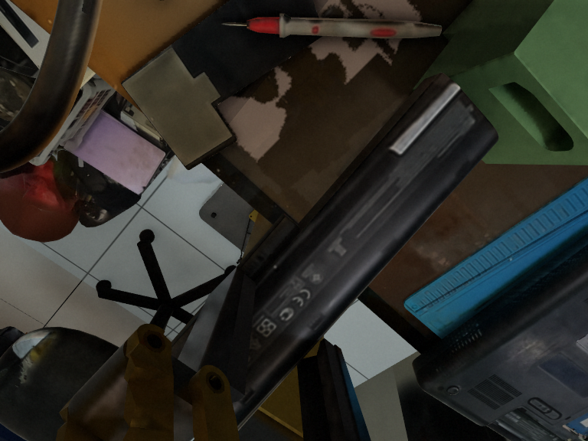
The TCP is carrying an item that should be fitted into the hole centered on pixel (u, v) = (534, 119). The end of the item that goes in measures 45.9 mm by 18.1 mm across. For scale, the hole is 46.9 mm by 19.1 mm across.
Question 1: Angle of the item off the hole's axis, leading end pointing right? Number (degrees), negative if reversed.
4

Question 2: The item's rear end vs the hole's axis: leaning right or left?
left
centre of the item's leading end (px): [465, 108]
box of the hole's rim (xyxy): [489, 82, 573, 151]
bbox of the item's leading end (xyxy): [425, 71, 499, 141]
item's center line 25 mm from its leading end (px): [430, 148]
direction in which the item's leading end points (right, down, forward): [0.66, -0.75, -0.05]
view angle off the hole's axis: 60°
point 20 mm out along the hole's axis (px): [507, 153]
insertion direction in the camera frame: [0.61, -0.79, -0.02]
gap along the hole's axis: 13.2 mm
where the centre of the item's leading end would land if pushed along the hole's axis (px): [482, 86]
